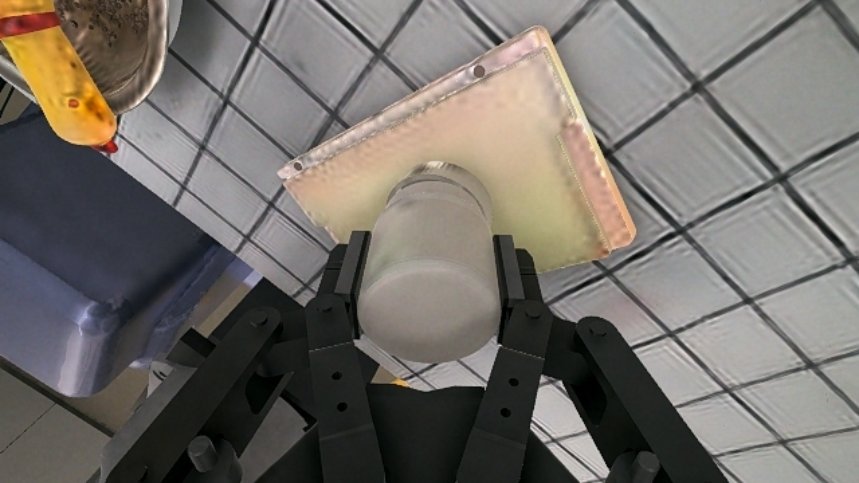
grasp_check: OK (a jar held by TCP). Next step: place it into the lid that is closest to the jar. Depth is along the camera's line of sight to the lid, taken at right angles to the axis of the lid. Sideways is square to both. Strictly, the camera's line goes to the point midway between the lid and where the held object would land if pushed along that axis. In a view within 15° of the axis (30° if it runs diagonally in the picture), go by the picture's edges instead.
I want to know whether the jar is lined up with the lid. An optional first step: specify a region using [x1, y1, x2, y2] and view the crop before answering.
[310, 120, 550, 360]
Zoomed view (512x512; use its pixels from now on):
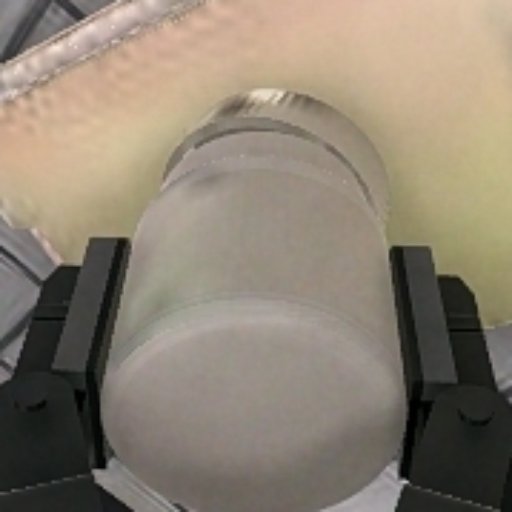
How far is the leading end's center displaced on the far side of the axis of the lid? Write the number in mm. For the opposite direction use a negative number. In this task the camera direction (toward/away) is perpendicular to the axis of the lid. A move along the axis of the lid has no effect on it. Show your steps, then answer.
Leading end at (261, 224), lid at (266, 219)
Gap along the axis ≈ 7.5 mm
Pushed straight in, it lands at (273, 203)
Its miss has a component of 16.8 px towards the camera
Scale that way ≈ 3.9 px/mm
Offset = 16.8 / 3.9 = 4.3 mm
Final answer: -4.3
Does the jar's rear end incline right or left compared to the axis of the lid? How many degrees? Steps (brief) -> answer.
Leading end at (261, 224)
50 mm back along its center line: (253, 411)
If it were straight, that would be at (164, 397)
The difference has a component of 83.9 px right
At about 6.38 px/mm, that's 83.9 / 6.38 = 13.2 mm
Its rear end leans asin(13.2 / 50) = 15° that way, so its leading end points left
Final answer: 15 degrees right
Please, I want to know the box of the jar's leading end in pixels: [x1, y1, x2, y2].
[156, 131, 368, 305]
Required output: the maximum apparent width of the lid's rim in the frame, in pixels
209
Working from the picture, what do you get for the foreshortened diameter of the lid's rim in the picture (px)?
164
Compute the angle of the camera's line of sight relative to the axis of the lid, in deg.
38
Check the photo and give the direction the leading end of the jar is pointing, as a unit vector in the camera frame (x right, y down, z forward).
[0.03, -0.61, 0.79]
